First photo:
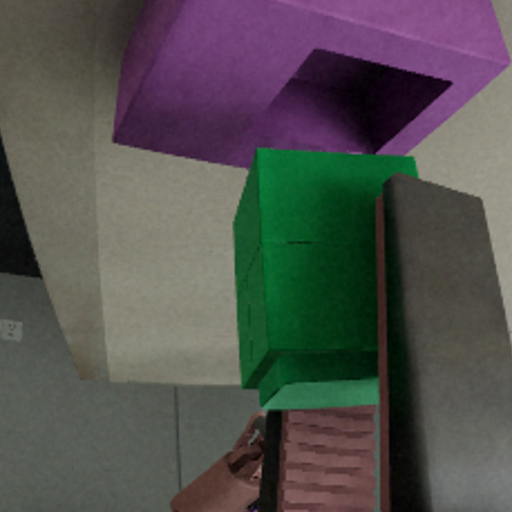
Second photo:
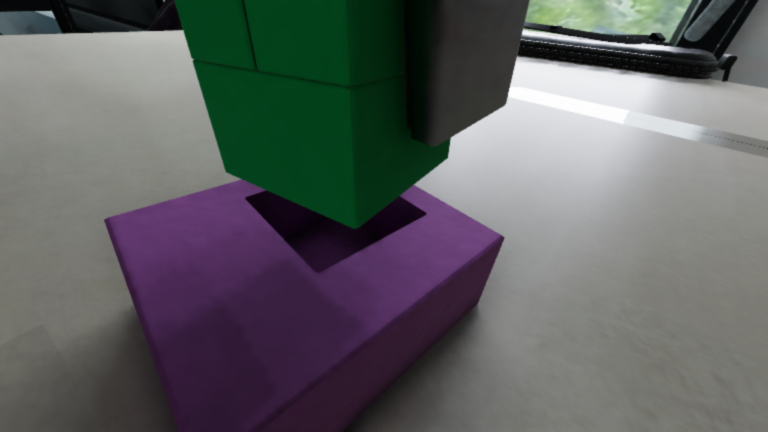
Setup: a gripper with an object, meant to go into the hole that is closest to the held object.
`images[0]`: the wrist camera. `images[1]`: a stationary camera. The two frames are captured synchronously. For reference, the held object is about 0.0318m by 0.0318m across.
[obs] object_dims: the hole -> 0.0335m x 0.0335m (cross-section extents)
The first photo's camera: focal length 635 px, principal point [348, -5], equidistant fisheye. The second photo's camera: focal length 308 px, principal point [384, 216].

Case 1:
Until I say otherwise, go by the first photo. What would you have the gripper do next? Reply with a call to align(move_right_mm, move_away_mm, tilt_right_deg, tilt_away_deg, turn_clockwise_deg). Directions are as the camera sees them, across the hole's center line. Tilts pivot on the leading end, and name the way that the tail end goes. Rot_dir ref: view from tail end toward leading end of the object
align(8.4, -5.1, -1, 4, 13)

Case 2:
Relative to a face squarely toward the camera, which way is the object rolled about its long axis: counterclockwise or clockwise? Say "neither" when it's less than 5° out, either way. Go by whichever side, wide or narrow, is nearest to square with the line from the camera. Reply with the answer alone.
Clockwise

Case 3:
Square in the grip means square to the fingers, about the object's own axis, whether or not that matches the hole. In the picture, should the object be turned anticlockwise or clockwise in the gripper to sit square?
clockwise

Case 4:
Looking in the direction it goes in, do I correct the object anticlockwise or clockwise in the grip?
clockwise
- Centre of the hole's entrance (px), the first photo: [348, 108]
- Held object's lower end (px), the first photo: [318, 192]
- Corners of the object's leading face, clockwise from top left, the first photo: [256, 146], [415, 155], [367, 227], [232, 222]
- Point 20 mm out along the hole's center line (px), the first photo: [359, 192]
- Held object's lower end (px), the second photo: [343, 164]
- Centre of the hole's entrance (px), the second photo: [336, 205]
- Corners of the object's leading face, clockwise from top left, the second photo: [224, 172], [336, 128], [449, 157], [356, 230]
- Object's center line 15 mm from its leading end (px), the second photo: [338, 84]
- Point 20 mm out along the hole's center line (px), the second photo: [335, 130]
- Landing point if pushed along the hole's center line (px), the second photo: [343, 229]
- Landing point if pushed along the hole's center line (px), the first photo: [311, 124]

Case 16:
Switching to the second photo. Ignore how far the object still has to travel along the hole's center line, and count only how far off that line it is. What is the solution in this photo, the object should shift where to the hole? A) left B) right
A

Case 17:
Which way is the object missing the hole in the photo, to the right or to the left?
It's missing it to the right.

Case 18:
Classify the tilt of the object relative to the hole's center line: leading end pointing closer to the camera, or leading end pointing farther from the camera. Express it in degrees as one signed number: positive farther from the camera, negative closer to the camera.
-2
